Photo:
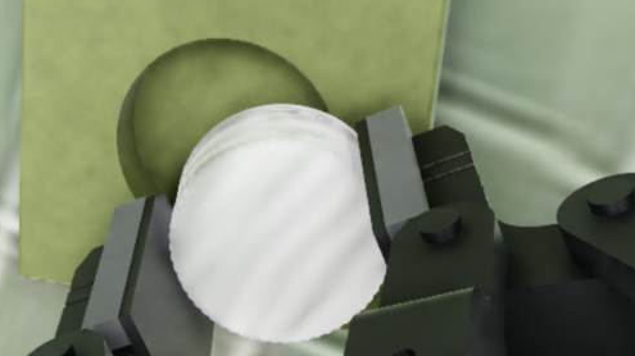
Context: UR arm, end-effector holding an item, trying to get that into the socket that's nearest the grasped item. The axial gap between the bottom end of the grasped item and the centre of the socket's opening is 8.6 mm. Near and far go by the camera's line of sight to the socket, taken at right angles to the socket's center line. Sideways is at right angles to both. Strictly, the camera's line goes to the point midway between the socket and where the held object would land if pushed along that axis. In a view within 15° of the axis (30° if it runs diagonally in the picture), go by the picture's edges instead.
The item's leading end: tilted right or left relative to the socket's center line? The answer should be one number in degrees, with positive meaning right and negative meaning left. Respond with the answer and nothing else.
-8.3

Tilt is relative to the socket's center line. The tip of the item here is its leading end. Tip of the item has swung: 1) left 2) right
1

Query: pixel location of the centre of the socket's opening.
(225, 148)

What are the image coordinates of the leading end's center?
(282, 203)

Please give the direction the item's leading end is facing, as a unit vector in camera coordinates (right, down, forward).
[0.05, -0.37, 0.93]

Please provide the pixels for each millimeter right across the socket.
6.4

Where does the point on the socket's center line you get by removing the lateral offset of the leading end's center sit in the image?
(212, 166)

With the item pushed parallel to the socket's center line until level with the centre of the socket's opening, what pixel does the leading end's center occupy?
(292, 183)

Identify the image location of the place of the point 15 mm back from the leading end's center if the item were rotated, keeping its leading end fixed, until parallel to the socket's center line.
(263, 240)
